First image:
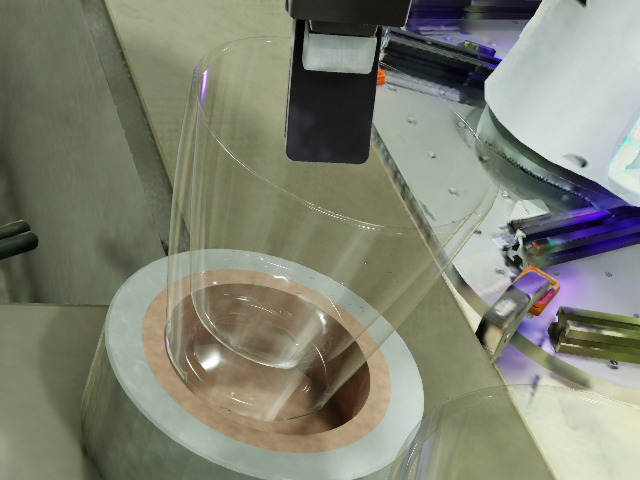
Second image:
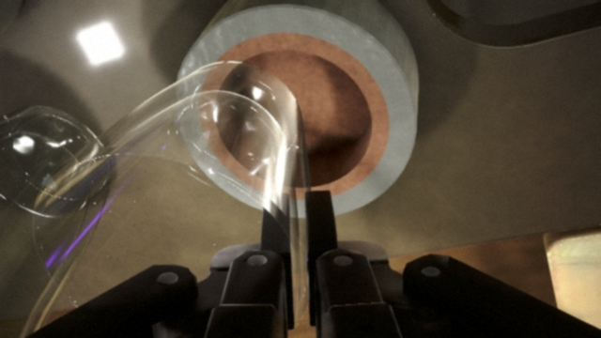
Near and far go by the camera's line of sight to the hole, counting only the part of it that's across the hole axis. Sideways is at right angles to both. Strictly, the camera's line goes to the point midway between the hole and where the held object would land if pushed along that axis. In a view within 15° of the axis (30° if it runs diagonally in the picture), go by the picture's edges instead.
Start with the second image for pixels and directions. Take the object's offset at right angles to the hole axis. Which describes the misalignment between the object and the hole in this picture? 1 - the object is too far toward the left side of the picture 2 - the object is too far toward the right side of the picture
1
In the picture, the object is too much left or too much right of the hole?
Too much left
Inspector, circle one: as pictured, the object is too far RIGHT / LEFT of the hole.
Left
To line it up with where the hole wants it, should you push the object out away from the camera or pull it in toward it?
Push out
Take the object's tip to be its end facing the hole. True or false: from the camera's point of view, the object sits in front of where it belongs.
True
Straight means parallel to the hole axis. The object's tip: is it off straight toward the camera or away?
Toward, by 2°.
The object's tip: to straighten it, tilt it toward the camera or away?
Away, by 2°.
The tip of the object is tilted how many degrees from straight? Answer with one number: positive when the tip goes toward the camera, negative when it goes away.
+2°
